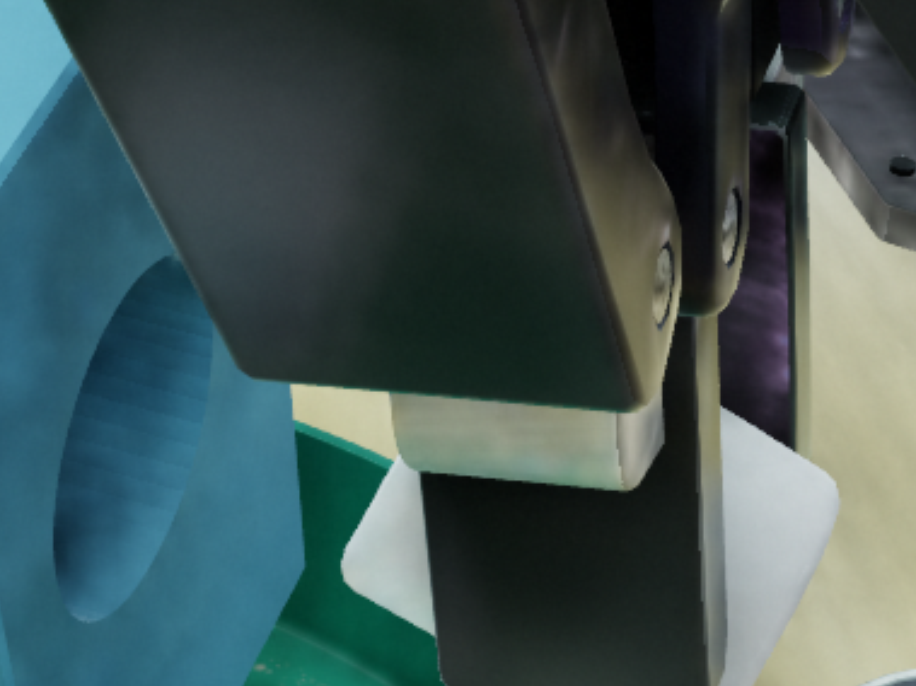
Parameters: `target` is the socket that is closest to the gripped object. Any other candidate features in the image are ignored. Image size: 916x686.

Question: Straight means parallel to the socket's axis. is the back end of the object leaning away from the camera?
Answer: yes
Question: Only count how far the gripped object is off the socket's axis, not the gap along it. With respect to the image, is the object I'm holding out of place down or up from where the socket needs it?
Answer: up
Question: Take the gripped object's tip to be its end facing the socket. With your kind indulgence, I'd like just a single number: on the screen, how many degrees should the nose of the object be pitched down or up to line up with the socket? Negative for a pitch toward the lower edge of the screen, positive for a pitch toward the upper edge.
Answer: -15°
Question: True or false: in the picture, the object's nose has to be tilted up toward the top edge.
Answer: False
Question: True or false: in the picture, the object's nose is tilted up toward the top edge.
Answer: True
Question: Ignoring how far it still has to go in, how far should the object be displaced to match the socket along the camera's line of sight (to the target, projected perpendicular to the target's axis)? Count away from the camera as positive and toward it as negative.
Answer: +4.4 mm
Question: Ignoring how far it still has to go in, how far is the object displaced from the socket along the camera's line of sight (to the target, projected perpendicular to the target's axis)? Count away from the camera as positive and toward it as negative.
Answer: -4.4 mm
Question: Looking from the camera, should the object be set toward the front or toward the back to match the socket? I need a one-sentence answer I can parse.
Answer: It should be set toward the back.
